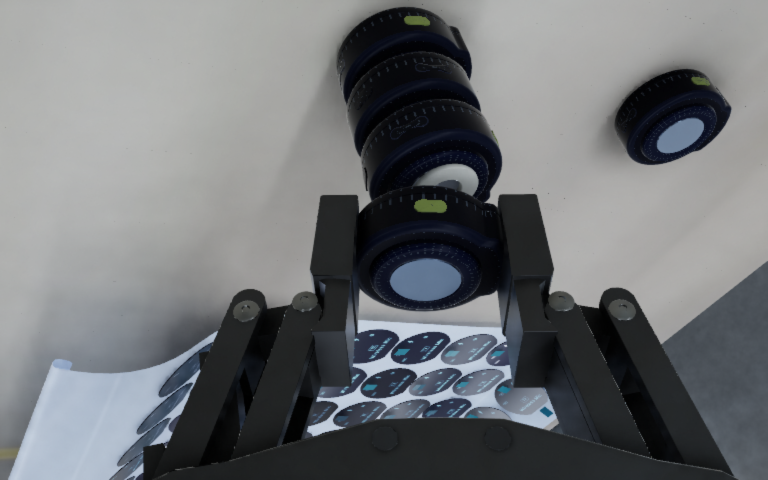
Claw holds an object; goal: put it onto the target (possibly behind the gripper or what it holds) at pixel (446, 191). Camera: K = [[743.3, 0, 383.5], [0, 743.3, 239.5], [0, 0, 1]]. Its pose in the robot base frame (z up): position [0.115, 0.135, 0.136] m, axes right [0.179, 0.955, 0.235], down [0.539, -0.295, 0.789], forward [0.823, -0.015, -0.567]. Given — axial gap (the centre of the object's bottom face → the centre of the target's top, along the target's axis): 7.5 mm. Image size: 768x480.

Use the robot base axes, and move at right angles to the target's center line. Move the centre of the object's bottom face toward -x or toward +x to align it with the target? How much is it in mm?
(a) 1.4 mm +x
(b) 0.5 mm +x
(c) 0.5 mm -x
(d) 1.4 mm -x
d

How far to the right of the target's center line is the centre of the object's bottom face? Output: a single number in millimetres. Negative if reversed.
-6.3

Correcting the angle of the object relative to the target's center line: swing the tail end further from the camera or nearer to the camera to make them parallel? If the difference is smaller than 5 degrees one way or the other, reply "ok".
Further

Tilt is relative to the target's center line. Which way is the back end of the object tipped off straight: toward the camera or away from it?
The back end is tipped toward the camera.

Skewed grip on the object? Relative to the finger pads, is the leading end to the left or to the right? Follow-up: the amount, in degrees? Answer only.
0 degrees

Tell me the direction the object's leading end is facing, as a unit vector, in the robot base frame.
[0.09, 0.23, -0.97]

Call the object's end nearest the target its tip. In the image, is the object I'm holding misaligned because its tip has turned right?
Yes

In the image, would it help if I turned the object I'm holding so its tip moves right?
No

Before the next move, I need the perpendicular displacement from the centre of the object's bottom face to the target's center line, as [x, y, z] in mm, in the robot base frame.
[-1.4, 6.2, 0.0]

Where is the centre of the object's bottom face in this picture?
(428, 232)

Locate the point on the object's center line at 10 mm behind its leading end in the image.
(430, 272)

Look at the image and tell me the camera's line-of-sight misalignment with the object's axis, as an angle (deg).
51 degrees

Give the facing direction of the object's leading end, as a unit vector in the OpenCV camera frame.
[0.01, -0.78, 0.62]

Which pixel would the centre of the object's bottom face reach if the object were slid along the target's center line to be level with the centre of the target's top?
(418, 204)
